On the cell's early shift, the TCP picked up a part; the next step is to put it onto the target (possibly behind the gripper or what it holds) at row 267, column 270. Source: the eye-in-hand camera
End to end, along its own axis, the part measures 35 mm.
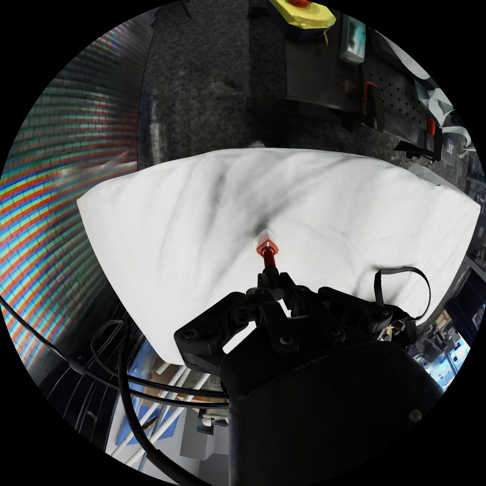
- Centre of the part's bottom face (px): (270, 272)
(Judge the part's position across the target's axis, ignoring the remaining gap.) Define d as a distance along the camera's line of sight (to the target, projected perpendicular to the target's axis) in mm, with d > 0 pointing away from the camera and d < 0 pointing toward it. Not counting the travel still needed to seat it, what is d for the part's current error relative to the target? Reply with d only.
-5.3
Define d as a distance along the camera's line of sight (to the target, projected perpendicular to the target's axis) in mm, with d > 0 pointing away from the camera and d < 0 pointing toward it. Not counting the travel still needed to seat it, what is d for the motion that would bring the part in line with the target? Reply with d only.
5.3
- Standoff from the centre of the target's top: 15.2 mm
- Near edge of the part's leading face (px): (269, 265)
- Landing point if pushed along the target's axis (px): (268, 263)
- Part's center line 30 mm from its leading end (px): (275, 291)
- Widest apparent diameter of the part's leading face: 16 px
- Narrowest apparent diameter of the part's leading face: 12 px
